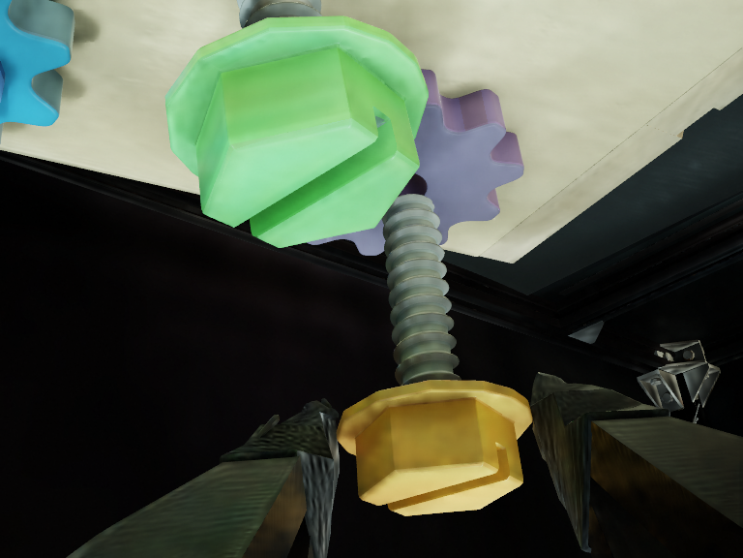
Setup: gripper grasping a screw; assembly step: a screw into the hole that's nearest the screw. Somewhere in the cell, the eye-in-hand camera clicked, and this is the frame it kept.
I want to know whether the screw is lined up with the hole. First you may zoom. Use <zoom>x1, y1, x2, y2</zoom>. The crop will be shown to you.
<zoom>240, 160, 540, 460</zoom>
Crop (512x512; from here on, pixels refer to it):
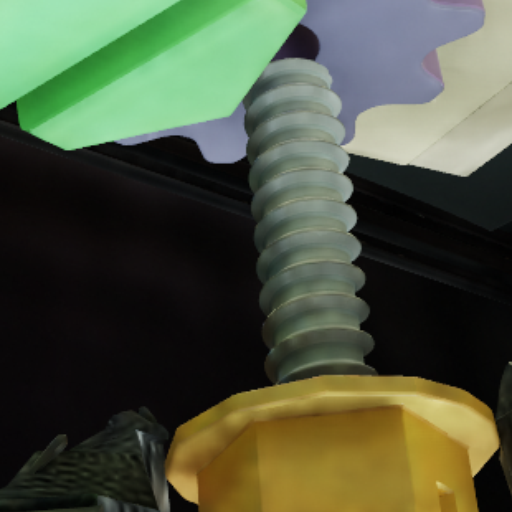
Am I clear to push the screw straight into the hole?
Not yet. Swing the screw's back end 5° away from the camera, pivoting on its leading end. Move the screw 2.0 mm left. Then guide it straight in.
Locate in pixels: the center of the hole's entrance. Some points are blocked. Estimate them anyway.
x=265, y=53
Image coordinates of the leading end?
x=286, y=82
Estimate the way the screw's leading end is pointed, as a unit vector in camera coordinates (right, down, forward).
[-0.06, -0.84, 0.54]
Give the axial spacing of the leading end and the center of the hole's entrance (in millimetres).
4.9 mm
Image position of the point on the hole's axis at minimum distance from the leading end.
x=270, y=86
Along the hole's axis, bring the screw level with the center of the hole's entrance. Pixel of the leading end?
x=281, y=50
